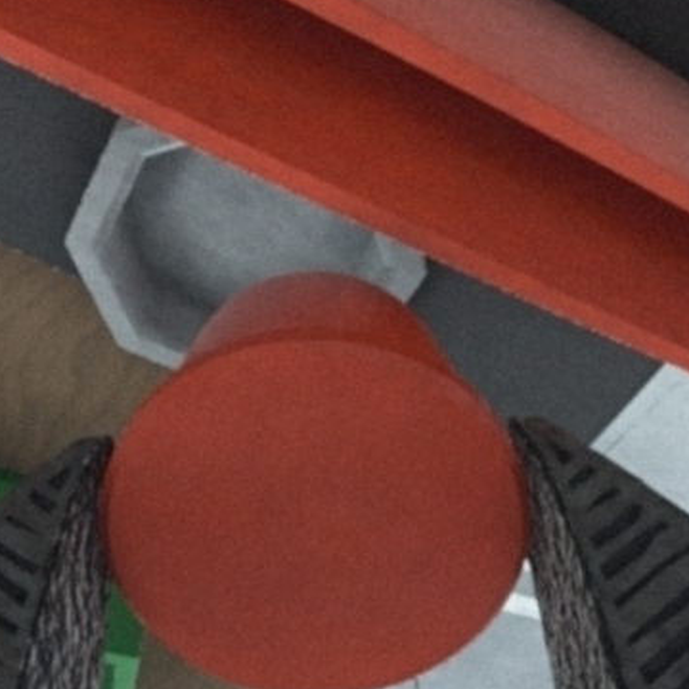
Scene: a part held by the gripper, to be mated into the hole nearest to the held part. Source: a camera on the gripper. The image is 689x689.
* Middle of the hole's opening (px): [242, 259]
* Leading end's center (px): [315, 394]
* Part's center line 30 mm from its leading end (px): [315, 523]
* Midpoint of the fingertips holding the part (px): [311, 440]
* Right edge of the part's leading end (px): [445, 403]
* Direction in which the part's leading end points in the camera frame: [-0.07, -0.21, 0.98]
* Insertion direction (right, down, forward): [-0.05, -0.50, 0.86]
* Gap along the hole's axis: 3.77 cm
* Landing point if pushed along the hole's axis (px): [318, 229]
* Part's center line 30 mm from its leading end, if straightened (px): [313, 592]
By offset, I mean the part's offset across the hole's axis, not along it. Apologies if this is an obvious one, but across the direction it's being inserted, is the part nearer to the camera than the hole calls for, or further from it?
nearer
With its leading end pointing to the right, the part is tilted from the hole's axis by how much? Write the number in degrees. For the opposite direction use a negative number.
1
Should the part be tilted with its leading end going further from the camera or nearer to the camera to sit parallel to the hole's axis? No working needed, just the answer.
Nearer
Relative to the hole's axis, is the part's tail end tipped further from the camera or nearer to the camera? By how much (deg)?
Nearer, 18°
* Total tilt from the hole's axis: 18°
